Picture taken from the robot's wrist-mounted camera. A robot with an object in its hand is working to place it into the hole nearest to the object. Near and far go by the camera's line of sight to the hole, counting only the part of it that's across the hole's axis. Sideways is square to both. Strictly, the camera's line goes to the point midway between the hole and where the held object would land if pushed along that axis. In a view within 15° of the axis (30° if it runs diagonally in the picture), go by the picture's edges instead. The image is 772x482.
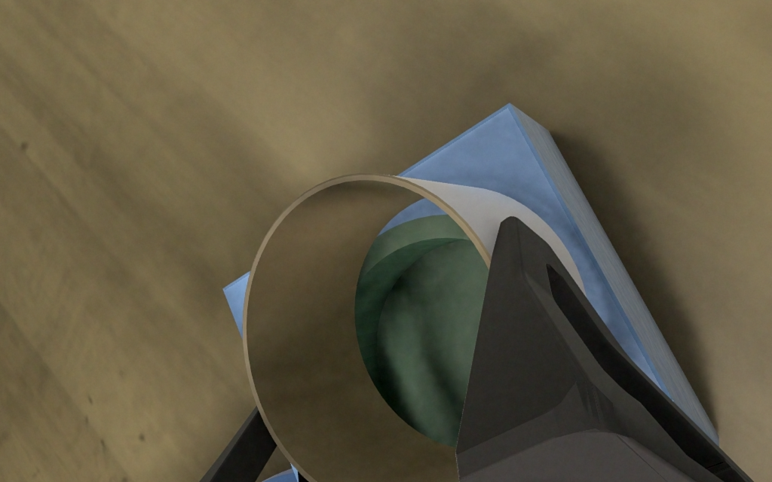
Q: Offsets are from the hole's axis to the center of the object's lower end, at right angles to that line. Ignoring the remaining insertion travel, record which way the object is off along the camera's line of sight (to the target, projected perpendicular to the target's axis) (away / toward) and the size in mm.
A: Toward, 11.2 mm
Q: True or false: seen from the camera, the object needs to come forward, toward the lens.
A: False
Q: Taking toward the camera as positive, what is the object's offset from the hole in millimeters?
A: 11.2 mm
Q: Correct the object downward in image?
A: Yes
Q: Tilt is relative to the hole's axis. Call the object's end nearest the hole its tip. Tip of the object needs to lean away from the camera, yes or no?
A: Yes
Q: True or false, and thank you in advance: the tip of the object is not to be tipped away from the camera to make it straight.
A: False
